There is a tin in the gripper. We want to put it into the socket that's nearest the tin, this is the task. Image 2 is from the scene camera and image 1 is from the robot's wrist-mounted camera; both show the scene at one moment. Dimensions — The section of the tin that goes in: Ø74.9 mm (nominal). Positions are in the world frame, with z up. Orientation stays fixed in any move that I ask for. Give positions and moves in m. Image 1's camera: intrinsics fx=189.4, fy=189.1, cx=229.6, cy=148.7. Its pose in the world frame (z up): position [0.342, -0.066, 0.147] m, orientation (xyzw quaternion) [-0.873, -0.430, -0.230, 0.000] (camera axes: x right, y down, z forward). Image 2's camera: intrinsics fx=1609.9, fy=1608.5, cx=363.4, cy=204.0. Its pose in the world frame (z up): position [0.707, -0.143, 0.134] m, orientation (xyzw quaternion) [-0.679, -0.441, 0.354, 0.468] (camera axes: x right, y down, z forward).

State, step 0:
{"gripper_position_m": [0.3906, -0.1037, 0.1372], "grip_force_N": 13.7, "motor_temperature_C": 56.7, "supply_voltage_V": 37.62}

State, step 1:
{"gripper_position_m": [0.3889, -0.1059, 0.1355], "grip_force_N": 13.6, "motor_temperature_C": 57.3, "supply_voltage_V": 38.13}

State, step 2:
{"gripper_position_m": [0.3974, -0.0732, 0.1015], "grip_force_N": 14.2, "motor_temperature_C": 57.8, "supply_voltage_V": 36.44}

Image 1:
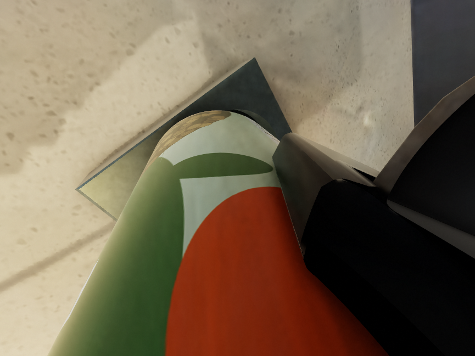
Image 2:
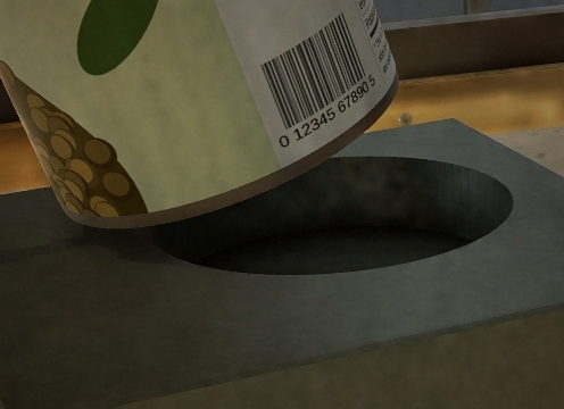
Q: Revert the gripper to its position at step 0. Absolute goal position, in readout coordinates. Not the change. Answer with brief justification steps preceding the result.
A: Now at [0.3974, -0.0732, 0.1015]
Move by [-0.0068, -0.0305, 0.0357]
x: 0.3974 - 0.0068 = 0.3906
y: -0.0732 - 0.0305 = -0.1037
z: 0.1015 + 0.0357 = 0.1372
Final answer: [0.3906, -0.1037, 0.1372]

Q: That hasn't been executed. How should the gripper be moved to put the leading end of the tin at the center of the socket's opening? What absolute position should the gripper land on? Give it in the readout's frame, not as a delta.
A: [0.4100, -0.0567, 0.0862]

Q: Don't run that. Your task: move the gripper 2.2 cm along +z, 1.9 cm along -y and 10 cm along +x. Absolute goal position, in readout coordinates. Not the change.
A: [0.4974, -0.0922, 0.1235]

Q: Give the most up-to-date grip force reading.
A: 14.2 N
